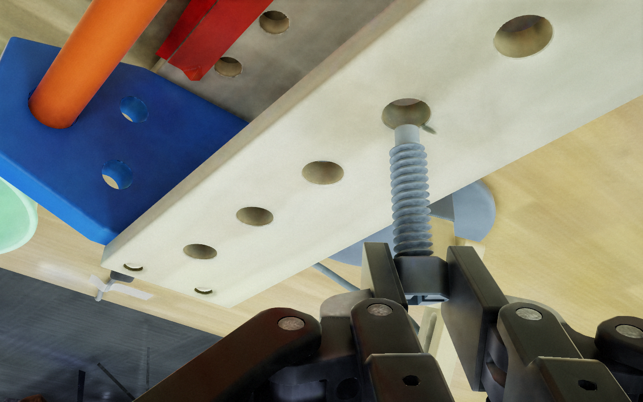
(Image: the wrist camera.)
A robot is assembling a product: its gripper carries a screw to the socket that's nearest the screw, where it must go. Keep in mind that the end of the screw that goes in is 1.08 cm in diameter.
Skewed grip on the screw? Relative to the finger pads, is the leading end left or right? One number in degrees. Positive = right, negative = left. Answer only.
-1.5
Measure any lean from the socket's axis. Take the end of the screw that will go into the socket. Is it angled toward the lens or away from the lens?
Toward the lens
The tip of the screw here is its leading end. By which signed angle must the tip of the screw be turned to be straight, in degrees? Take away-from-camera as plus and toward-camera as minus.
+14.1°
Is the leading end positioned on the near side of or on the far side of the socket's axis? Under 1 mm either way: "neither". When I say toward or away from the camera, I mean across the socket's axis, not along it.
far side
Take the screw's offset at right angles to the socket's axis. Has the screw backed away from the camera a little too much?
Yes
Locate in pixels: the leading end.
(406, 128)
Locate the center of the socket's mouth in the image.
(406, 115)
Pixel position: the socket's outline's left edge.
(382, 117)
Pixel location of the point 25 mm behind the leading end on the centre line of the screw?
(411, 208)
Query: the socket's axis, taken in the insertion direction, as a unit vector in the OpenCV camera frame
[0.03, -0.84, 0.54]
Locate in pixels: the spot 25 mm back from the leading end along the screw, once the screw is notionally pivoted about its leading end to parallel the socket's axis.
(410, 199)
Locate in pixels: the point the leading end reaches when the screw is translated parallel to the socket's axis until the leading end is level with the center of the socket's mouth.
(406, 119)
